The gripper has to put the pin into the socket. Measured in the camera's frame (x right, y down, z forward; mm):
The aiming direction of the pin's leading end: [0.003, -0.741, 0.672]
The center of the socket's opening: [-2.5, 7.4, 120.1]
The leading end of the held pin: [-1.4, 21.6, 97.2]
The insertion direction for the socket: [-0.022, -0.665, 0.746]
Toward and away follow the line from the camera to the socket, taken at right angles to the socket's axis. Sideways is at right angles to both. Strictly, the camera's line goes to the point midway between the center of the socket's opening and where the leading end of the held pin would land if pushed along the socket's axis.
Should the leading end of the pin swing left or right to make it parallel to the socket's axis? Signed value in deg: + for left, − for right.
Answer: 1.4
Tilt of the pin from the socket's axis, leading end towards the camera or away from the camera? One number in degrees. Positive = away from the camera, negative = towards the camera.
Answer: -6.1
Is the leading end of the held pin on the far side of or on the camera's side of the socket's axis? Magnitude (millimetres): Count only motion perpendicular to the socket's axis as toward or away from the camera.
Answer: 4.6 mm to the camera's side
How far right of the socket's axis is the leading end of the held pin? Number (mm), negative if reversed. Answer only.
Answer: 0.5
